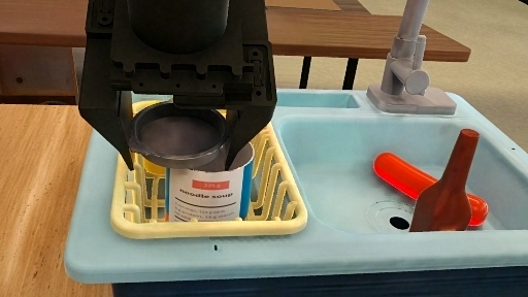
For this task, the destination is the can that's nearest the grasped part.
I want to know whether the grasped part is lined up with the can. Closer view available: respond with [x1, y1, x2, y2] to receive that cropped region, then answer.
[50, 40, 280, 270]
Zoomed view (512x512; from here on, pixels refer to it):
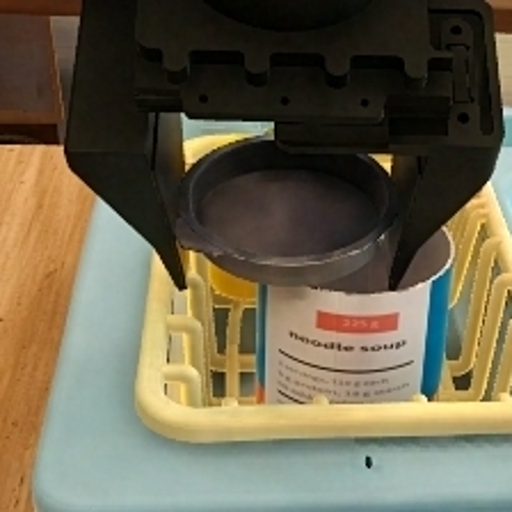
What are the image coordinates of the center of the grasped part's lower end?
[289, 224]
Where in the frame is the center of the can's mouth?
[357, 242]
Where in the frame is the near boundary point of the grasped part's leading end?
[284, 286]
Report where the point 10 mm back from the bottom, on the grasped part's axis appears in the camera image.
[289, 198]
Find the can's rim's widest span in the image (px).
190
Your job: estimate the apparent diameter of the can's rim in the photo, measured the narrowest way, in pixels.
97
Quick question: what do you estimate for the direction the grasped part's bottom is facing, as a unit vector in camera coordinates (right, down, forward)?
[-0.11, 0.78, 0.61]
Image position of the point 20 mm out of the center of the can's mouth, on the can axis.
[361, 186]
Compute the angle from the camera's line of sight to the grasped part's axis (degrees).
52
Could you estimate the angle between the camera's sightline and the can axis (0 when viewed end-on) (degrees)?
59
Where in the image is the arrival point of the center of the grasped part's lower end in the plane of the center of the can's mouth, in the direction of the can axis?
[288, 241]
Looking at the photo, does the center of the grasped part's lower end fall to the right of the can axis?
No
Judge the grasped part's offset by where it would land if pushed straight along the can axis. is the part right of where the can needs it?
no
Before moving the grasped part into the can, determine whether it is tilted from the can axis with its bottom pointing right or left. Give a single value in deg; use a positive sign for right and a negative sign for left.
1
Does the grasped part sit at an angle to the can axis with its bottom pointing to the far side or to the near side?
Far side
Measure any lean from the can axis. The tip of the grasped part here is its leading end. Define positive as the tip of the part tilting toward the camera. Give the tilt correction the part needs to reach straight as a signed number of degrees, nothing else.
8
